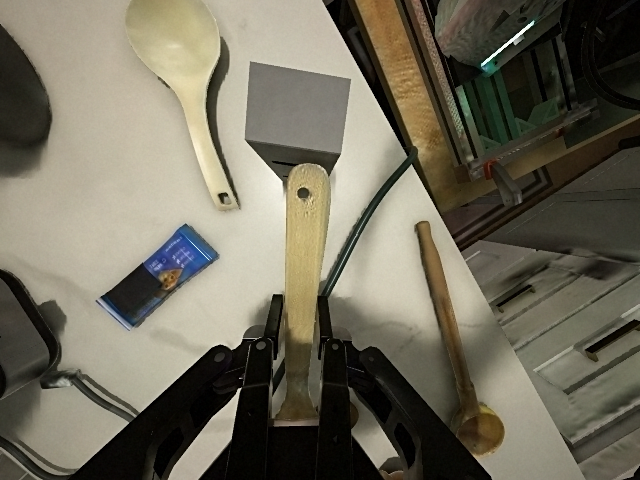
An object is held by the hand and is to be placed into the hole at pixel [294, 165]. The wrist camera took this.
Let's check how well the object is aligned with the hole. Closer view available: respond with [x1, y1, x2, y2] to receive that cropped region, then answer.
[230, 120, 420, 310]
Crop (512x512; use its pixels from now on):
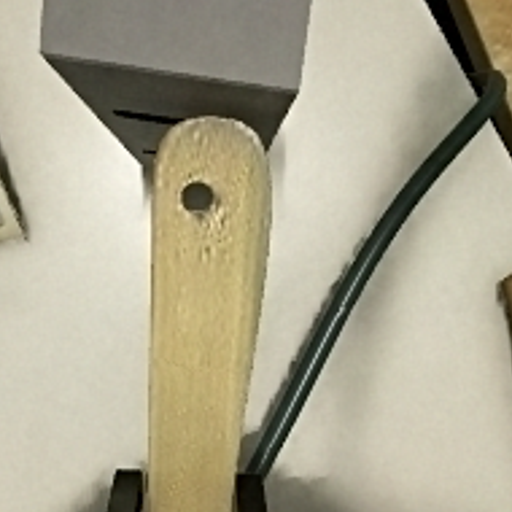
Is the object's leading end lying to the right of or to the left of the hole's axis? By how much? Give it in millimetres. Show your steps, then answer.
Leading end at (216, 116), hole at (173, 121)
Gap along the axis ≈ 1.6 mm
Pushed straight in, it lands at (216, 109)
Its miss has a component of 41.6 px right
Scale that way ≈ 4.18 px/mm
Offset = 41.6 / 4.18 = 10.0 mm
So: 10.0 mm right
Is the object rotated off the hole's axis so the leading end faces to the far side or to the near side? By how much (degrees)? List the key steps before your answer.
If it were straight, the object would be seen about 77° from end-on
It's seen about 85° from end-on
Its back end leans 85 - 77 = 8° to the far side, so its leading end points to the near side
So: 8° to the near side
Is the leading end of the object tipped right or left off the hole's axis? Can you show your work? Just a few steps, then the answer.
Leading end at (216, 116)
50 mm back along its center line: (205, 328)
If it were straight, that would be at (191, 333)
The difference has a component of 14.4 px right
At about 4.08 px/mm, that's 14.4 / 4.08 = 3.5 mm
Its back end leans asin(3.5 / 50) = 4° that way, so its leading end points left
So: Left
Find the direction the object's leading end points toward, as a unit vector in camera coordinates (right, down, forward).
[0.07, -0.96, -0.28]
